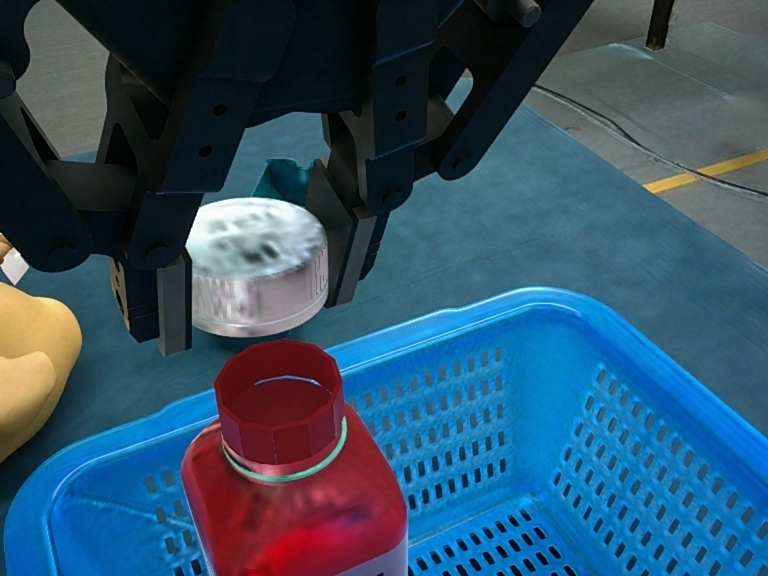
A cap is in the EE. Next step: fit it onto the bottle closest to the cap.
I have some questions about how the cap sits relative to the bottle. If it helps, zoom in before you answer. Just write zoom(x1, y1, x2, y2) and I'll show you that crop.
zoom(60, 206, 430, 576)
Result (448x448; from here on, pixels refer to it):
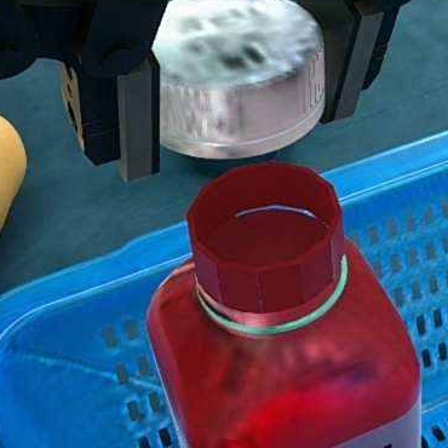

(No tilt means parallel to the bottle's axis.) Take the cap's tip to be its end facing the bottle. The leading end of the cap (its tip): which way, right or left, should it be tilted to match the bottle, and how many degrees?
Right, 3°

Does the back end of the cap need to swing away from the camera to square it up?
No

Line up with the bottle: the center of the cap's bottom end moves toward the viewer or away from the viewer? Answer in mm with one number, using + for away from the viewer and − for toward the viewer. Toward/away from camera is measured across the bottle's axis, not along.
-12.0
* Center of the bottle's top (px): [264, 213]
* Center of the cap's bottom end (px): [231, 100]
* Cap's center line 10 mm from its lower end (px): [228, 61]
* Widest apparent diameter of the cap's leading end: 189 px
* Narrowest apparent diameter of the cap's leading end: 108 px
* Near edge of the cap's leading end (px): [238, 158]
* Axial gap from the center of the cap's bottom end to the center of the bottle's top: 23.0 mm
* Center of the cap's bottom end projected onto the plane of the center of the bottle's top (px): [242, 179]
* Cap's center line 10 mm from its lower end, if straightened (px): [226, 62]
